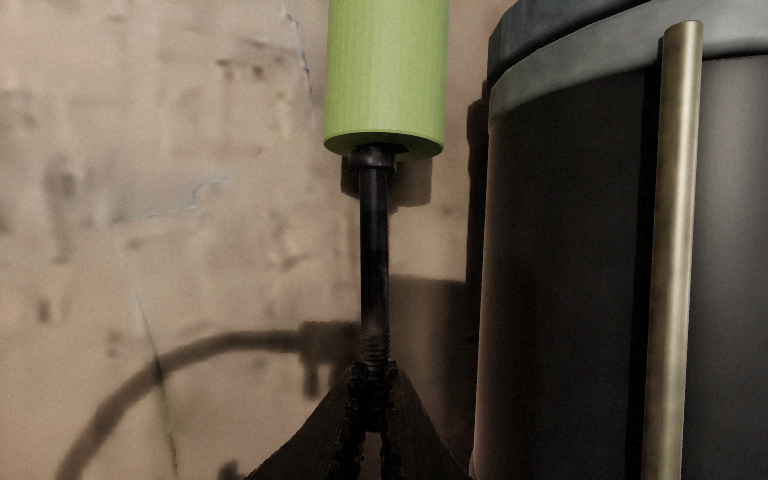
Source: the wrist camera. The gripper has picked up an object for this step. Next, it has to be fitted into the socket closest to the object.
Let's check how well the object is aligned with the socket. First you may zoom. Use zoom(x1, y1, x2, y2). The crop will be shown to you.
zoom(240, 50, 520, 330)
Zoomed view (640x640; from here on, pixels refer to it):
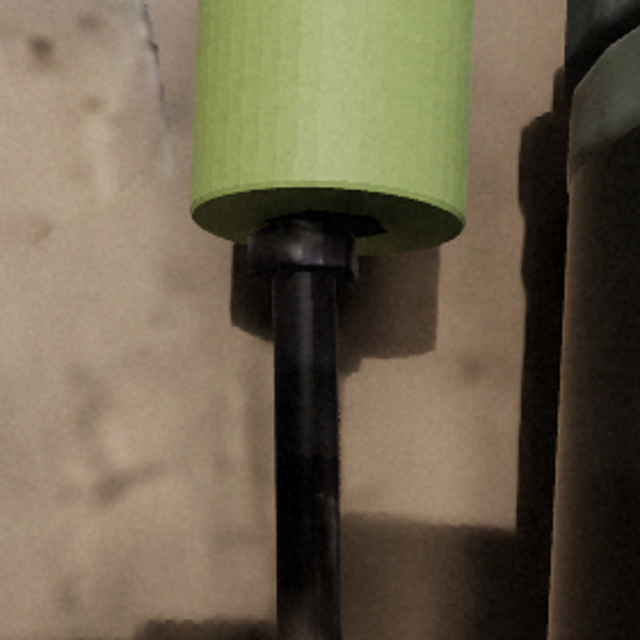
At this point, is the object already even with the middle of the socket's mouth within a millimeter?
Yes
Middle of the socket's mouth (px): [327, 226]
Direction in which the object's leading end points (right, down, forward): [-0.02, -1.00, 0.06]
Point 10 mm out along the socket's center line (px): [323, 311]
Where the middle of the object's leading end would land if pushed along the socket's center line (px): [303, 225]
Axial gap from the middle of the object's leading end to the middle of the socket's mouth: 1 mm
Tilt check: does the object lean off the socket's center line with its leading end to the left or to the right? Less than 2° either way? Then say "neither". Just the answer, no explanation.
Left
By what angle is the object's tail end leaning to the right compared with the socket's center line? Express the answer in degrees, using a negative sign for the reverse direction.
3
